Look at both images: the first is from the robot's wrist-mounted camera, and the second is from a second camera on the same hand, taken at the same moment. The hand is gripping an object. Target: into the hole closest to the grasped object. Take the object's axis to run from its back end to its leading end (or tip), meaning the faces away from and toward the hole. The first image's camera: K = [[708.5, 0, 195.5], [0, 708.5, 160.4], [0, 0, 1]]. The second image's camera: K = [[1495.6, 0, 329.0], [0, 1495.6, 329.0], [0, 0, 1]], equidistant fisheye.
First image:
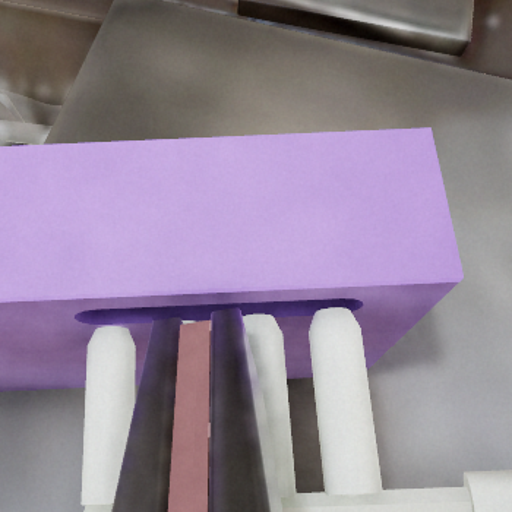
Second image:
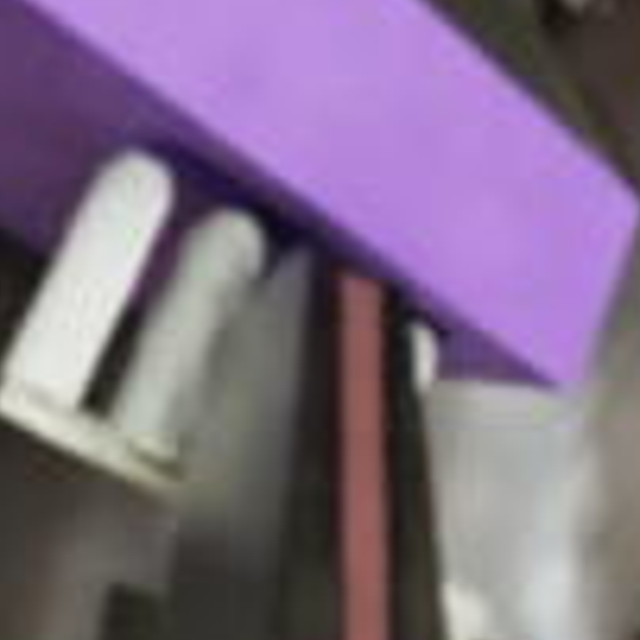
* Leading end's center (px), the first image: [219, 321]
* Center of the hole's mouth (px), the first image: [218, 312]
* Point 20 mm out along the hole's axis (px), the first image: [225, 437]
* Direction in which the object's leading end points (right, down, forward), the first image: [-0.03, -0.89, 0.45]
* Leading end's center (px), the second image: [282, 250]
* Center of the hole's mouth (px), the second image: [303, 245]
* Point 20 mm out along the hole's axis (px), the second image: [235, 403]
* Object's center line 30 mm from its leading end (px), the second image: [176, 486]
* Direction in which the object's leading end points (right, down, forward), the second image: [0.38, -0.89, 0.26]
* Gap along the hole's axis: 1 mm
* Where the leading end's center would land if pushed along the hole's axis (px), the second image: [284, 245]
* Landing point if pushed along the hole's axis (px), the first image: [219, 317]
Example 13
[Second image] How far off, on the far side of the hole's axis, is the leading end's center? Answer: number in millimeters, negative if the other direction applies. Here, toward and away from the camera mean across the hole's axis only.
3
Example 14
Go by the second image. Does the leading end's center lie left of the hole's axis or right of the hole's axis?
Left
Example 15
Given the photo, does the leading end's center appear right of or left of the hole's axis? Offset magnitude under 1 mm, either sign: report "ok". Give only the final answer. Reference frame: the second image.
Left
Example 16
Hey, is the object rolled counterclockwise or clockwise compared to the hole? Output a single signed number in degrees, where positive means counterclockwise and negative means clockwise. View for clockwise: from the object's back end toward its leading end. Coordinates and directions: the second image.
11
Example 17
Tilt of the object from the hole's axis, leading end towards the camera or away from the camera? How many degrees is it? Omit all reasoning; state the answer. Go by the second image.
0 degrees
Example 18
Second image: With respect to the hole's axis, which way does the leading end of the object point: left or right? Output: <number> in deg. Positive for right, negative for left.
1
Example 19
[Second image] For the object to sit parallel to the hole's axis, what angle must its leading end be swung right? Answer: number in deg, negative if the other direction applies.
-1
